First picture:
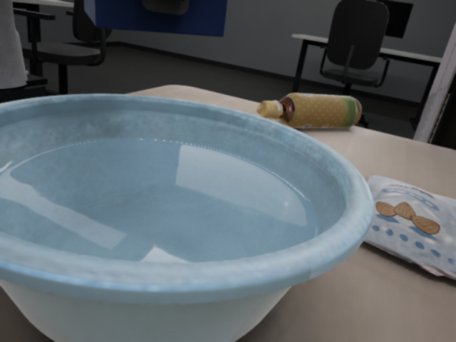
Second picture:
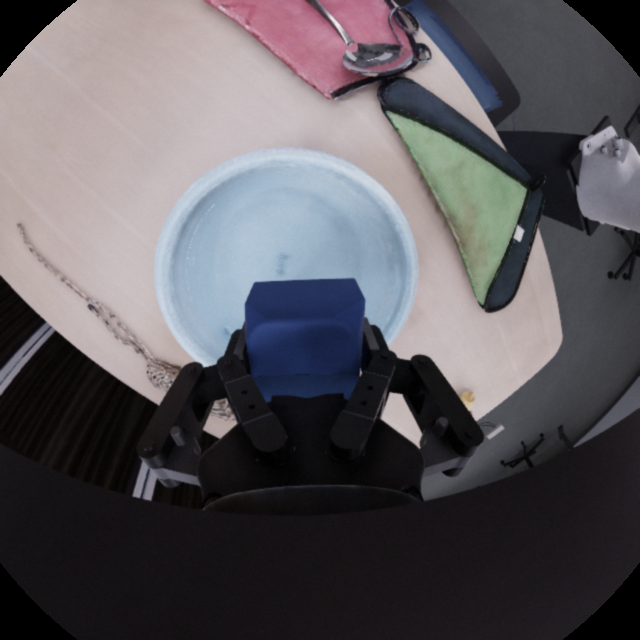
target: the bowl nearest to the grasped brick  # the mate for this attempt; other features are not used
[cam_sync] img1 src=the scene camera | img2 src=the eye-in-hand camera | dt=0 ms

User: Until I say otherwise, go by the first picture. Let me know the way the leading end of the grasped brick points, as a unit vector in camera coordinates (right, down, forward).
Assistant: [-0.13, 0.88, 0.46]

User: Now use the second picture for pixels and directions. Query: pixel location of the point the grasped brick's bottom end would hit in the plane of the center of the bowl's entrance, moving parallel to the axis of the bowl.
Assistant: (300, 277)

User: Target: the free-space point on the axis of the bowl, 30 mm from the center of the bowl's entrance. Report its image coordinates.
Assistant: (286, 303)

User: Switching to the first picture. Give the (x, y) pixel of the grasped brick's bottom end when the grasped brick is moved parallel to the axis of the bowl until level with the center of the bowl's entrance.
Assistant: (142, 156)

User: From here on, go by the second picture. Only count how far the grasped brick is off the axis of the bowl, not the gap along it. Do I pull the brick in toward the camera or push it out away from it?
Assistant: Push it out away from the camera, 10.7 mm.

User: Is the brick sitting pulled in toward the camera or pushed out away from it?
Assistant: Pulled in toward the camera, 10.7 mm.

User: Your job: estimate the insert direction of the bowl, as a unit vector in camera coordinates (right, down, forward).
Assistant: [-0.11, -0.52, 0.85]

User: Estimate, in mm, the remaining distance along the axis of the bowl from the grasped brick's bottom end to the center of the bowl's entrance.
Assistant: 83.2 mm

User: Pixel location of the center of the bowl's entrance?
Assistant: (286, 288)

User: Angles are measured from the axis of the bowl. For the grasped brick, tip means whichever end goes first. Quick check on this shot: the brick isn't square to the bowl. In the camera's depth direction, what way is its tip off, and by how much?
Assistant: Away from the camera, 3°

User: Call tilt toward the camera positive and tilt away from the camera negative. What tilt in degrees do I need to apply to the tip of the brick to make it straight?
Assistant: +3°

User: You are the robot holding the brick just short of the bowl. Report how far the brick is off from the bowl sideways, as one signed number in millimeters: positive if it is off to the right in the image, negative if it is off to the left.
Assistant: +13.7 mm

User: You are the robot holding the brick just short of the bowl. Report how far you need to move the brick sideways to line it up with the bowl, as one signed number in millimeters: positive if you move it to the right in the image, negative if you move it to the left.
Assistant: -13.7 mm

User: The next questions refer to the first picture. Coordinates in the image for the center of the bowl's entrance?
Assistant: (163, 163)

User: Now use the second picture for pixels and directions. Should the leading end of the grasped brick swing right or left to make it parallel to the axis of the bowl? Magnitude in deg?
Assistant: left, 3°

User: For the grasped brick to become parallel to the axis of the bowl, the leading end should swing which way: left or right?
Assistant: left

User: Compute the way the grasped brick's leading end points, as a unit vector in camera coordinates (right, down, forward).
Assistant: [-0.06, -0.48, 0.87]

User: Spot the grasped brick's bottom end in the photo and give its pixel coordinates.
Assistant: (306, 325)

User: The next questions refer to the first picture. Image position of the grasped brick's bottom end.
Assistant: (150, 23)

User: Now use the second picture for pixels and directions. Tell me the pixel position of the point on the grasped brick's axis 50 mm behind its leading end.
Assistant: (307, 372)

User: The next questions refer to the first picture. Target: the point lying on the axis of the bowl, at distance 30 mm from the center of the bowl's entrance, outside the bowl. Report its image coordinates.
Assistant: (167, 119)

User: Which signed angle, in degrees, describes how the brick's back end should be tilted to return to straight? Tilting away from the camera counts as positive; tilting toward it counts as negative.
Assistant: +4°

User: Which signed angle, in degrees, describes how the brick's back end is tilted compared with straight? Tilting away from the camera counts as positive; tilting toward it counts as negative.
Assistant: -4°
